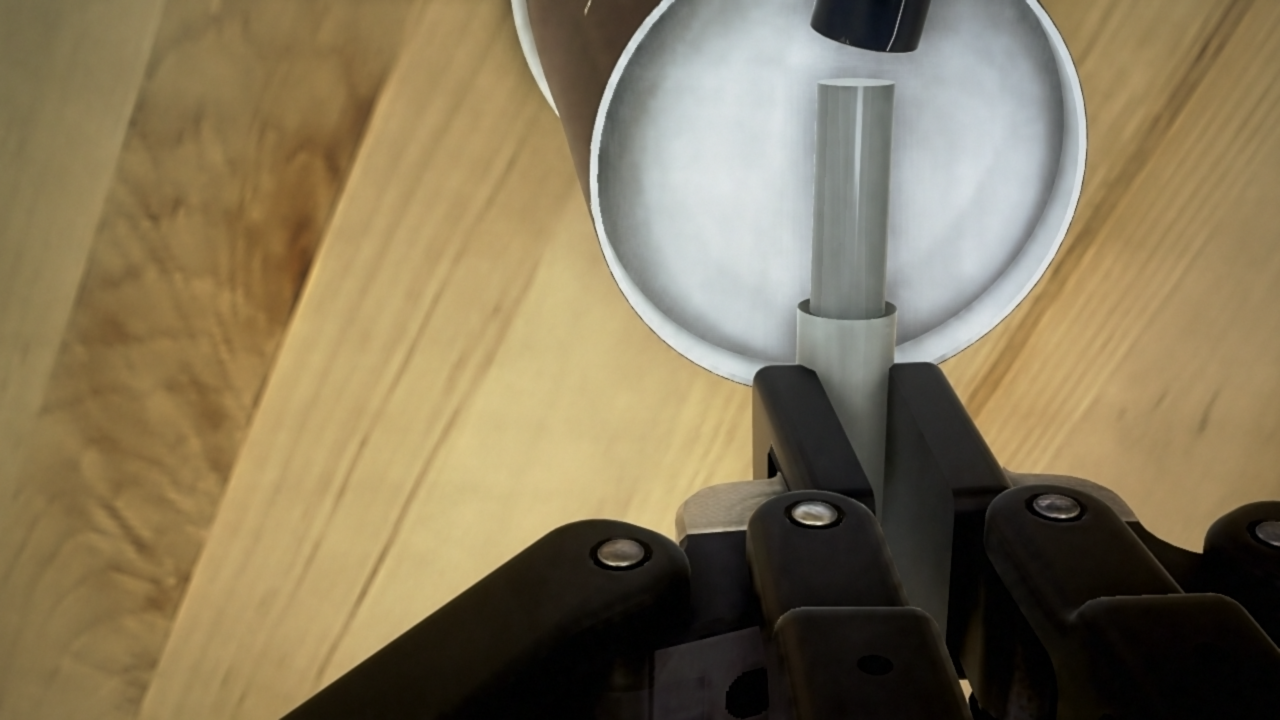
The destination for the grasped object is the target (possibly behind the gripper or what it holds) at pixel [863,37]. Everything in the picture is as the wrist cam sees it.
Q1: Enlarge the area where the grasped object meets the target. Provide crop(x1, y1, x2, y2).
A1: crop(650, 0, 1090, 440)
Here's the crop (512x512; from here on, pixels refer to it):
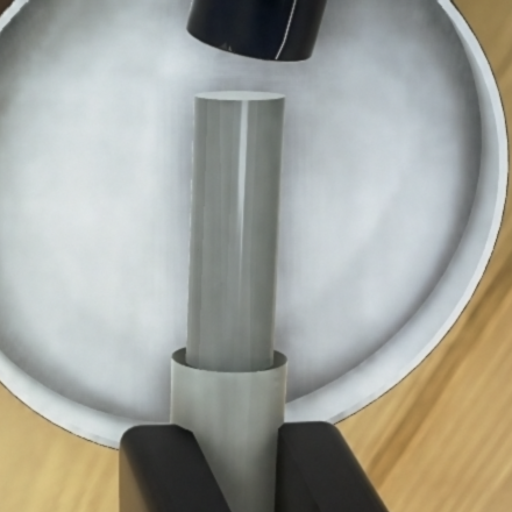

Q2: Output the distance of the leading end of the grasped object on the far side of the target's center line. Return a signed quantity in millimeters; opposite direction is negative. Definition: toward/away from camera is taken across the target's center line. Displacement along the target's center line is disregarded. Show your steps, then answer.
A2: Leading end at (239, 95), target at (248, 43)
Gap along the axis ≈ 5.6 mm
Pushed straight in, it lands at (253, 39)
Its miss has a component of 4.3 px away from the camera
Scale that way ≈ 2.23 px/mm
Offset = 4.3 / 2.23 = 1.9 mm
Final answer: 1.9

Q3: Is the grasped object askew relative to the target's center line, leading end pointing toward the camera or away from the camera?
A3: Away

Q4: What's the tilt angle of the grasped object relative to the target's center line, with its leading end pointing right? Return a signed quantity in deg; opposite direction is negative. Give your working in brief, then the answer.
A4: Leading end at (239, 95)
30 mm back along its center line: (228, 388)
If it were straight, that would be at (171, 367)
The difference has a component of 59.4 px right
At about 9.56 px/mm, that's 59.4 / 9.56 = 6.2 mm
Its tail end leans asin(6.2 / 30) = 12° that way, so its leading end points left
Final answer: -12
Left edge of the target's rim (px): (195, 31)
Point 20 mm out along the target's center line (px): (200, 236)
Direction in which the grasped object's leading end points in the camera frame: [-0.01, -0.96, -0.29]
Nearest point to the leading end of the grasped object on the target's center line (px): (234, 99)
